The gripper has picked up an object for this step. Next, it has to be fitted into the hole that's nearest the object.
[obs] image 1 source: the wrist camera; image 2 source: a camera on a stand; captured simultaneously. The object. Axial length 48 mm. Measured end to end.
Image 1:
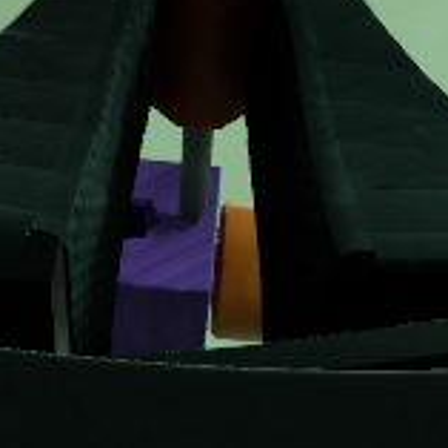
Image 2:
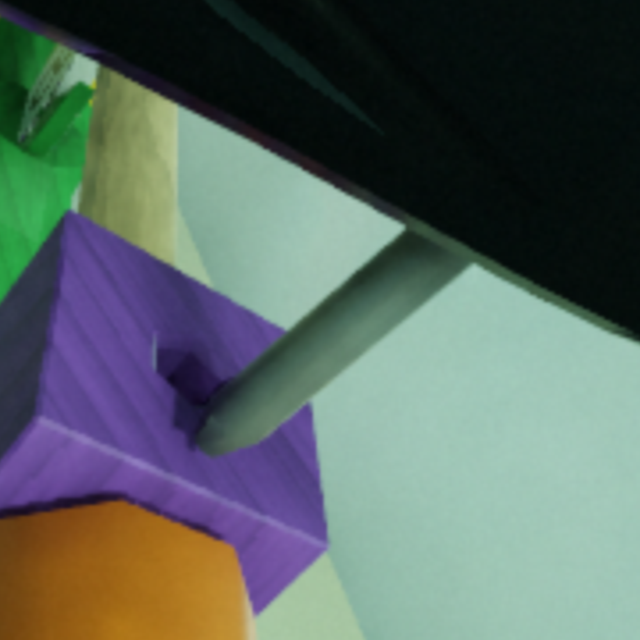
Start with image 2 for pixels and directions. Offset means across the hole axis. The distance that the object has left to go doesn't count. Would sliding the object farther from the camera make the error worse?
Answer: No
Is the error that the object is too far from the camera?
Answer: No
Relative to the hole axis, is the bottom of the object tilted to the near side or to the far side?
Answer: near side
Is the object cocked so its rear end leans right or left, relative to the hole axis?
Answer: right
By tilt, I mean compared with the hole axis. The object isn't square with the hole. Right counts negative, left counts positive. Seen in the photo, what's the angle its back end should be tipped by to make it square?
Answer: 7°
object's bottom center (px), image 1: (192, 221)
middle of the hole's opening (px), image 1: (132, 217)
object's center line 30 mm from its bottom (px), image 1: (202, 62)
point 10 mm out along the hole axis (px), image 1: (132, 177)
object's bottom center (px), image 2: (203, 446)
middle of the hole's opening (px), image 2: (196, 370)
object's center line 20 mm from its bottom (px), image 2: (428, 256)
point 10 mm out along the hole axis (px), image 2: (278, 275)
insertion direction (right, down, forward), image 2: [-0.66, 0.62, 0.43]
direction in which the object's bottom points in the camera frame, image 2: [-0.75, 0.57, 0.34]
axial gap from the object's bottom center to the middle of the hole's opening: 0.6 mm
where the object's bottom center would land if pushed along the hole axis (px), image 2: (198, 451)
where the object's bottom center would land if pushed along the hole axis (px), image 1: (192, 223)
